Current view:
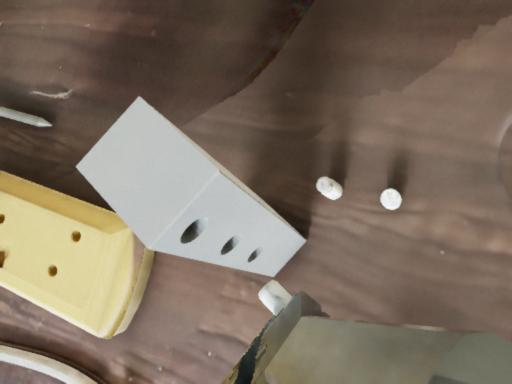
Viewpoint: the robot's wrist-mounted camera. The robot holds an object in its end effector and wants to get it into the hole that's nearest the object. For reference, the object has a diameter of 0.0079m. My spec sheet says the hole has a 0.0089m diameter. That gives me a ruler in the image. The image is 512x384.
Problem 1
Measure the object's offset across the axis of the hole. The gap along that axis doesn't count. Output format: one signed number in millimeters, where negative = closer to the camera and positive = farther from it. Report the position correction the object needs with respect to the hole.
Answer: 10
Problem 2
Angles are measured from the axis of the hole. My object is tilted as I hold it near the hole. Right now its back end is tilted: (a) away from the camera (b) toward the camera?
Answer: b
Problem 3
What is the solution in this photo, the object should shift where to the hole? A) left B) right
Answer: B
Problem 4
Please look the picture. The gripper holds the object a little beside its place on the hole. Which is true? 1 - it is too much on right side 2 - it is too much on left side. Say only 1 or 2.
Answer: 2
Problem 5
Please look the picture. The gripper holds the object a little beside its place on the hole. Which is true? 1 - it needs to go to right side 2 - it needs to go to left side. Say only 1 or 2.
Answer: 1
